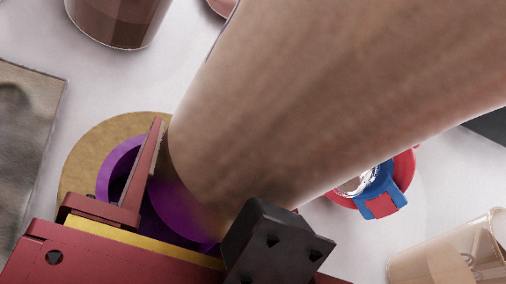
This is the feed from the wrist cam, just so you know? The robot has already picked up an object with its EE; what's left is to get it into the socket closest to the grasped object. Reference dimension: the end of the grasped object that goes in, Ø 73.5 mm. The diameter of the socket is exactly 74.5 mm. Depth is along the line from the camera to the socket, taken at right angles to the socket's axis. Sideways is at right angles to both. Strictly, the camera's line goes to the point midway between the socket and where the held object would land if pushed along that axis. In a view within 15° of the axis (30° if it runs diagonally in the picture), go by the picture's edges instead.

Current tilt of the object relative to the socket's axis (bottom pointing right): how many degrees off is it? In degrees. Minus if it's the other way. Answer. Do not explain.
0
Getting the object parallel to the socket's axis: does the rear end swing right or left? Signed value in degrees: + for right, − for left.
0
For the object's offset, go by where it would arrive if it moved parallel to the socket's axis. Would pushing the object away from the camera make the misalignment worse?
Yes
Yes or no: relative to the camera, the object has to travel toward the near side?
Yes
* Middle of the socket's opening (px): (174, 195)
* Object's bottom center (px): (201, 188)
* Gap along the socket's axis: 1.8 mm
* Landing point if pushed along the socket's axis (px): (200, 189)
